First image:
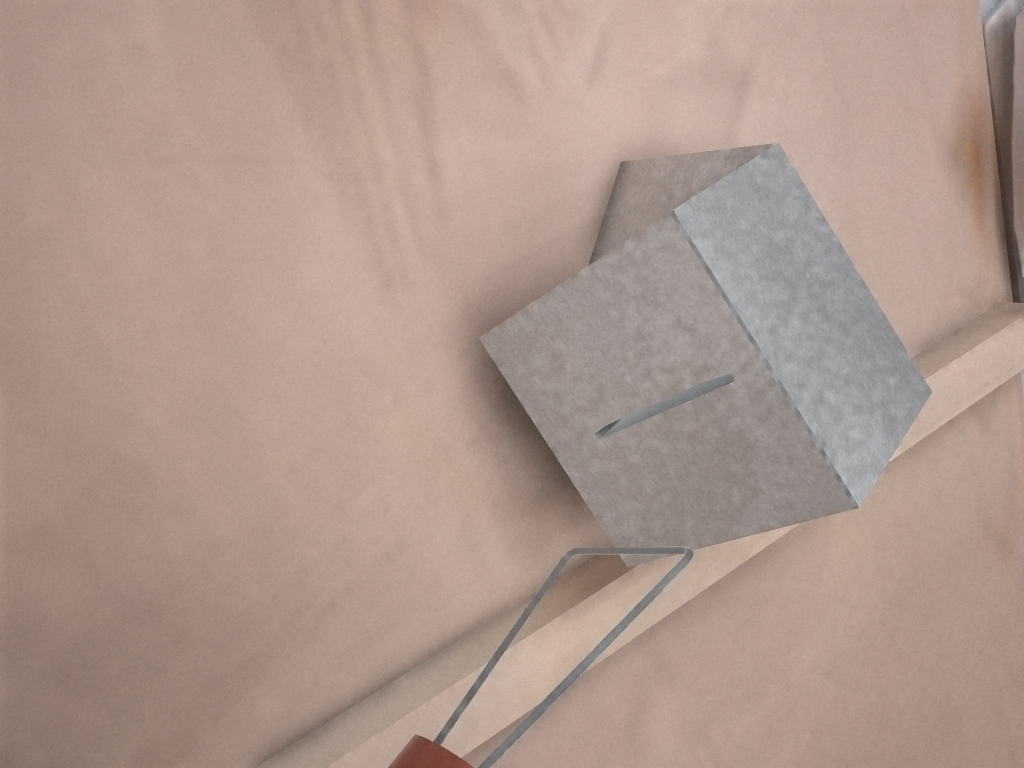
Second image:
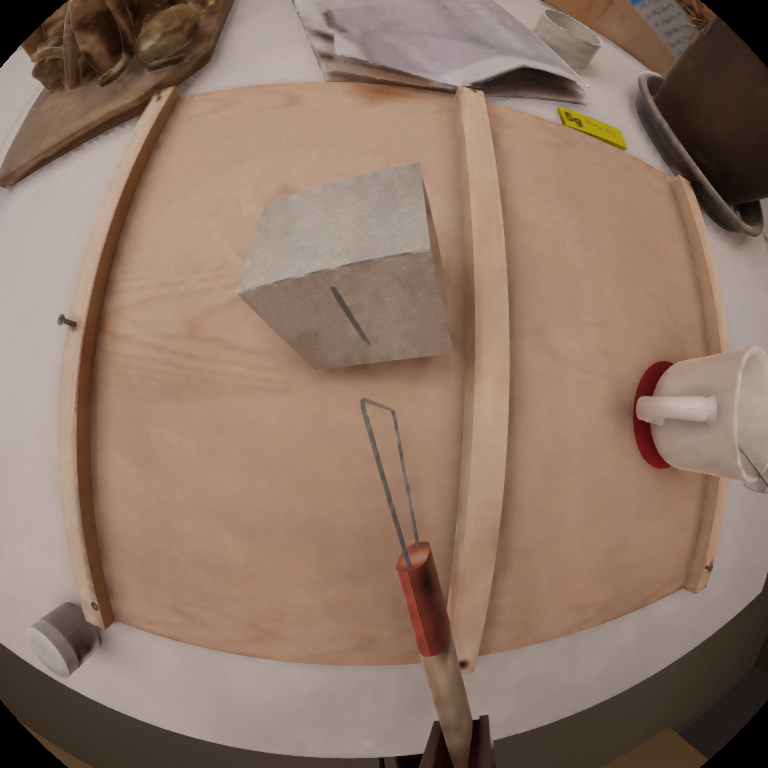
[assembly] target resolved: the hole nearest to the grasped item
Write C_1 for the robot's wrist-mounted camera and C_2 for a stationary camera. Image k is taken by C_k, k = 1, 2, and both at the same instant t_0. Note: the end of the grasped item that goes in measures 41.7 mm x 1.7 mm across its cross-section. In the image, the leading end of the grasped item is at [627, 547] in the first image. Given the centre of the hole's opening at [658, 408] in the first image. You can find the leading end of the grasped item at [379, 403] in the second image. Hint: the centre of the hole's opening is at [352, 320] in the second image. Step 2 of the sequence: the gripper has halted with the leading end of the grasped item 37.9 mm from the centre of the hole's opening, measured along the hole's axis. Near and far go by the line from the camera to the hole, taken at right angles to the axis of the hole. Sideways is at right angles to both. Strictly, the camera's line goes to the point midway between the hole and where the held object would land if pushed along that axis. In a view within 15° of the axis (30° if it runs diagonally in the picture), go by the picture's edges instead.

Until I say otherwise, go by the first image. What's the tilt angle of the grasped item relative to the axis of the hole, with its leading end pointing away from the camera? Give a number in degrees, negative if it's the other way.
-17.1
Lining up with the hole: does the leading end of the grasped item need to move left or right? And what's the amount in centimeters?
left, 1.5 cm
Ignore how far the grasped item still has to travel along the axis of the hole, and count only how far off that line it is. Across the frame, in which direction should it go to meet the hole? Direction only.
left
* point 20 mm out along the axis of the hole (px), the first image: [610, 452]
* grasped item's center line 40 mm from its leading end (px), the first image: [490, 723]
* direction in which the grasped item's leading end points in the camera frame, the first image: [0.62, -0.64, 0.44]
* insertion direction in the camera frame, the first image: [0.60, -0.44, 0.67]
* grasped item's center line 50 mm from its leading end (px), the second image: [417, 559]
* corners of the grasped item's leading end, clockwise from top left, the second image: [358, 396], [363, 395], [393, 407], [390, 408]
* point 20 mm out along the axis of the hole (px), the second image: [350, 366]
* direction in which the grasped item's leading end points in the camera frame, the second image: [-0.23, -0.95, 0.20]
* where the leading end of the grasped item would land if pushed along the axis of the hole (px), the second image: [380, 302]
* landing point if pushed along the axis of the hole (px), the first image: [718, 448]
